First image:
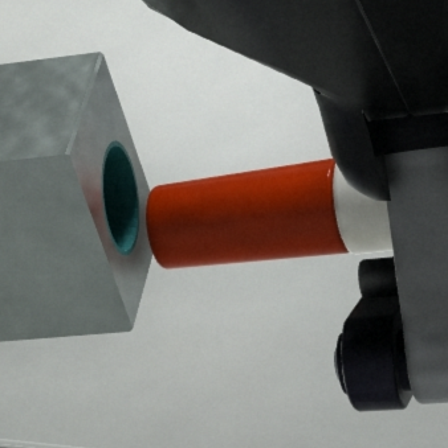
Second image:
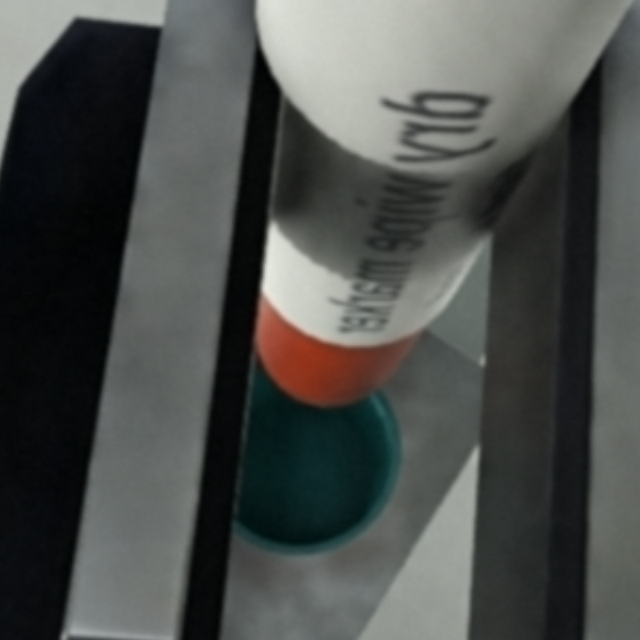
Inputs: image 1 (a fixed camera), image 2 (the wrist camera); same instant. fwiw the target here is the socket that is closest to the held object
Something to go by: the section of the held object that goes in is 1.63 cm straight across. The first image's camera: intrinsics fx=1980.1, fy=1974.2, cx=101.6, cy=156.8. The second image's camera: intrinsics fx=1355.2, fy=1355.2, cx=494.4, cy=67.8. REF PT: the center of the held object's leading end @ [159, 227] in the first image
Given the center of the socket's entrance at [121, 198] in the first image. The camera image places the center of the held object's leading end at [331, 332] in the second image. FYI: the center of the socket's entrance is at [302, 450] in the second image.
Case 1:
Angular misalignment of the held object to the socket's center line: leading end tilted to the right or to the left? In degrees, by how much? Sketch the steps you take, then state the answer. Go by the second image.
Leading end at [331, 332]
50 mm back along its center line: [377, 181]
If it were straight, that would be at [384, 149]
The difference has a component of 6.2 px to the left
At about 13.94 px/mm, that's 6.2 / 13.94 = 0.4 mm
Its back end leans asin(0.4 / 50) = 0° that way
Answer: 0 degrees
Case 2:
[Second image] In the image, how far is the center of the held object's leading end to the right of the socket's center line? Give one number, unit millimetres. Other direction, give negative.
2.1
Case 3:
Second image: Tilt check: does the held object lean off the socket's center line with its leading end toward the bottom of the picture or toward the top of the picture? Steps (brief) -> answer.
Leading end at [331, 332]
50 mm back along its center line: [377, 181]
If it were straight, that would be at [384, 149]
The difference has a component of 31.9 px toward the bottom of the picture
At about 12.96 px/mm, that's 31.9 / 12.96 = 2.5 mm
Its back end leans asin(2.5 / 50) = 3° that way, so its leading end points toward the top of the picture
Answer: up
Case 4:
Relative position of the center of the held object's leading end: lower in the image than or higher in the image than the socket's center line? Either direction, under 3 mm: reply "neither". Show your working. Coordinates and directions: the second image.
Leading end at [331, 332], socket at [302, 450]
Gap along the axis ≈ 3.5 mm
Pushed straight in, it lands at [329, 340]
Its miss has a component of 110.4 px toward the top of the picture
Scale that way ≈ 9.58 px/mm
Offset = 110.4 / 9.58 = 11.5 mm
Answer: higher
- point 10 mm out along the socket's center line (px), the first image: [174, 192]
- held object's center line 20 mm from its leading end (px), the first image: [264, 214]
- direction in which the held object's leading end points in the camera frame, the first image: [-0.92, 0.13, 0.36]
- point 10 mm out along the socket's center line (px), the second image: [308, 430]
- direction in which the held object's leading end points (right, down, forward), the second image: [-0.17, 0.39, 0.90]
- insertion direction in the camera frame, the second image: [-0.18, 0.43, 0.88]
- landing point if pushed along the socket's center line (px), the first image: [141, 229]
